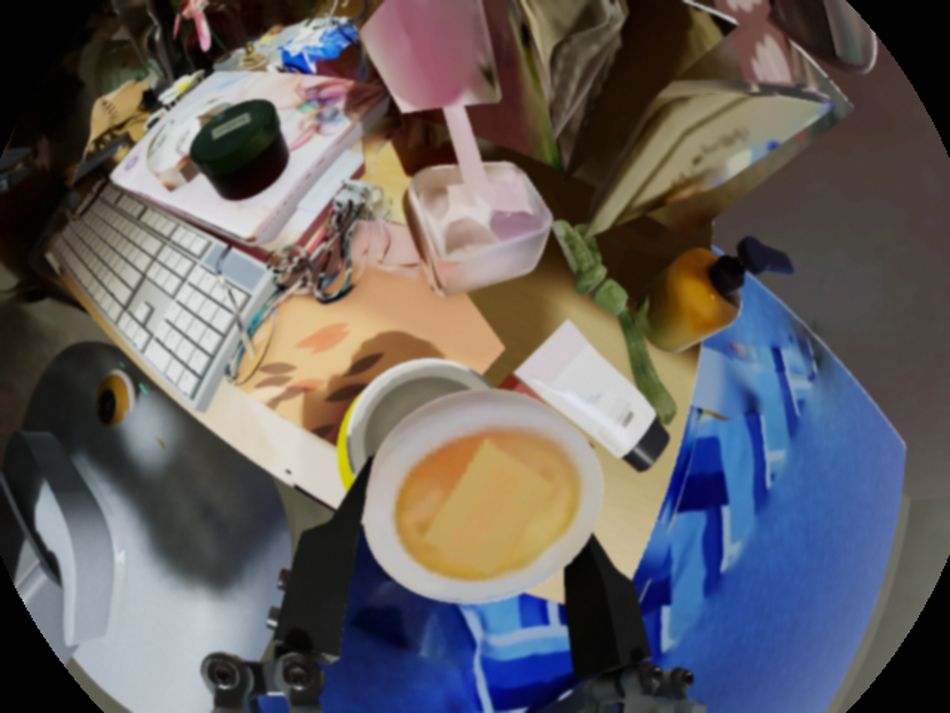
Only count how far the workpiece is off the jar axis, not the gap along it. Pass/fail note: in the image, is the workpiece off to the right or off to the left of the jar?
Off to the right
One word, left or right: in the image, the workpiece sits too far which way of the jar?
right
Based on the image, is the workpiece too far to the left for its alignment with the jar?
No
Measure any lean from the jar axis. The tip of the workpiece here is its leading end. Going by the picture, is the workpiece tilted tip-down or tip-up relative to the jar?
tip-up
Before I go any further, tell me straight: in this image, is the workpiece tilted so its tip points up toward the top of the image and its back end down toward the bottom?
Yes
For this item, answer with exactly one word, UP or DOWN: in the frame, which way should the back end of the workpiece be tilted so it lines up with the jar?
UP
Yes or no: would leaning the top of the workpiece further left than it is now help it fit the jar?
yes
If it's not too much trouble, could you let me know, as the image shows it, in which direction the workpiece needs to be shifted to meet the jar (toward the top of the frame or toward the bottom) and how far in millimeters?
Toward the top of the frame, 16.9 mm
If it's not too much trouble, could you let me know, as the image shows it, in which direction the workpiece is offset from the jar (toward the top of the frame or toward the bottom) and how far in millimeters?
Toward the bottom of the frame, 16.9 mm
